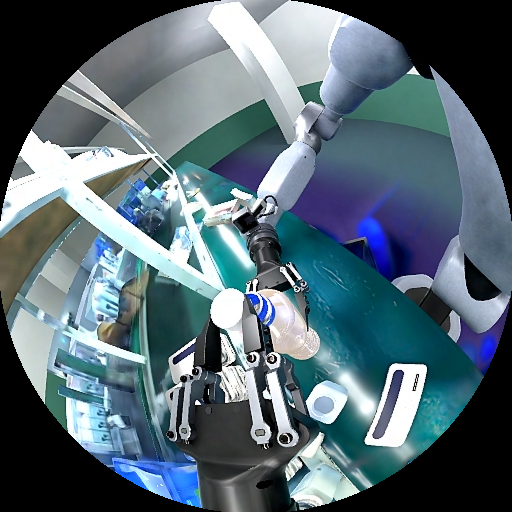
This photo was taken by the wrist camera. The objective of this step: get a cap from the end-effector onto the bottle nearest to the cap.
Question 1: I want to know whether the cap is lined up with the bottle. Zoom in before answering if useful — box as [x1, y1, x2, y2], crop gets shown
[180, 250, 280, 350]
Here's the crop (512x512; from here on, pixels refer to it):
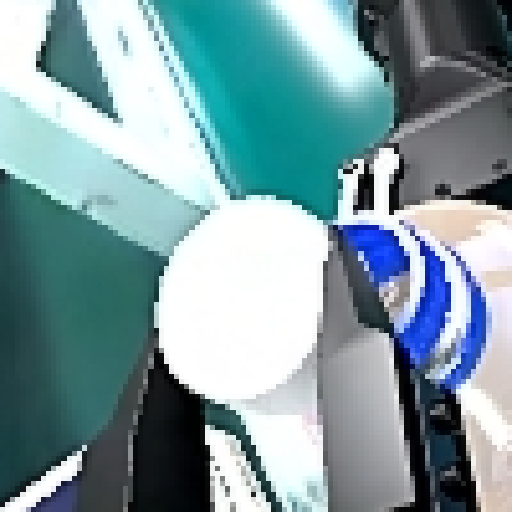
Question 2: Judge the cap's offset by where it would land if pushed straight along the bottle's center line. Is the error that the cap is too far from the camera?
Yes
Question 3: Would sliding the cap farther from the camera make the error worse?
Yes
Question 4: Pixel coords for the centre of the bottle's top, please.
(346,287)
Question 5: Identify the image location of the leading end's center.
(285,318)
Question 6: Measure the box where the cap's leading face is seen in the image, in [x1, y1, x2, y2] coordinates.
[204, 224, 375, 417]
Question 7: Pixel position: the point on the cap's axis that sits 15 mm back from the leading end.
(237,294)
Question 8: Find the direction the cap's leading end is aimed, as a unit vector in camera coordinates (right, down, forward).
[0.45, 0.51, 0.73]
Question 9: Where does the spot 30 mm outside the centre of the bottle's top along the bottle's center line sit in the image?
(249,218)
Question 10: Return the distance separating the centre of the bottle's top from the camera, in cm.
16.5 cm
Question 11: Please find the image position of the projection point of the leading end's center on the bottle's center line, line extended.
(340,283)
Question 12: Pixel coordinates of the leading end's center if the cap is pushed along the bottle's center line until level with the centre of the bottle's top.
(291,322)
